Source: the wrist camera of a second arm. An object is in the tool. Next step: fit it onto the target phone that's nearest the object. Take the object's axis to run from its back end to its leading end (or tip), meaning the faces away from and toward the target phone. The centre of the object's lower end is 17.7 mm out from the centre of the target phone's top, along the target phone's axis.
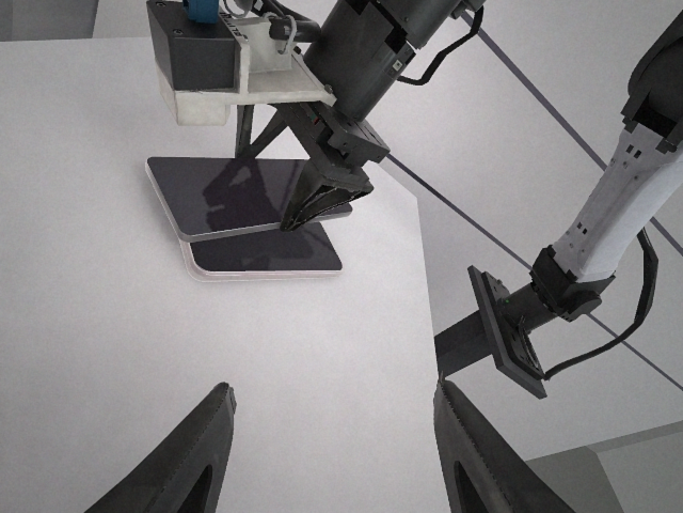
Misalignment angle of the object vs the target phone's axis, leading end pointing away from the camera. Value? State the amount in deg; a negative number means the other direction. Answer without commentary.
7

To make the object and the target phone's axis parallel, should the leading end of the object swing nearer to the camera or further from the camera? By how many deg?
Nearer, 7°

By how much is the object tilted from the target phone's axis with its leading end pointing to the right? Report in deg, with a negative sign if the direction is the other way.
6

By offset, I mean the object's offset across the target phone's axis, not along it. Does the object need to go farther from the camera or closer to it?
Closer to the camera, by 20.2 mm.

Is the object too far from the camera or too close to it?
Too far from the camera, by 20.2 mm.

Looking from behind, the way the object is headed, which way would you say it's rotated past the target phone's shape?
Counterclockwise.

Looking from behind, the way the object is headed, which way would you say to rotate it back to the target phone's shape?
Clockwise.

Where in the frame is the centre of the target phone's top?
[272, 237]

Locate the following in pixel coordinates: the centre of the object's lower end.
[264, 195]

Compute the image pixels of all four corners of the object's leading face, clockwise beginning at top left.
[142, 165], [314, 165], [351, 216], [180, 245]

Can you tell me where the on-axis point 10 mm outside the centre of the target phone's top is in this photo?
[278, 230]

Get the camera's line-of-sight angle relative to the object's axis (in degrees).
51°

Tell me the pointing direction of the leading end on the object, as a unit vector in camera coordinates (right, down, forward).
[-0.49, 0.57, 0.66]

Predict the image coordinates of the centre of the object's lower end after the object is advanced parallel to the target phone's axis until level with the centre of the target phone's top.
[255, 209]

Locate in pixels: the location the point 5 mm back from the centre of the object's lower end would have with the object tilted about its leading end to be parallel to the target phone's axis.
[267, 191]

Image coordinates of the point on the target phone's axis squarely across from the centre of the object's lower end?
[282, 224]
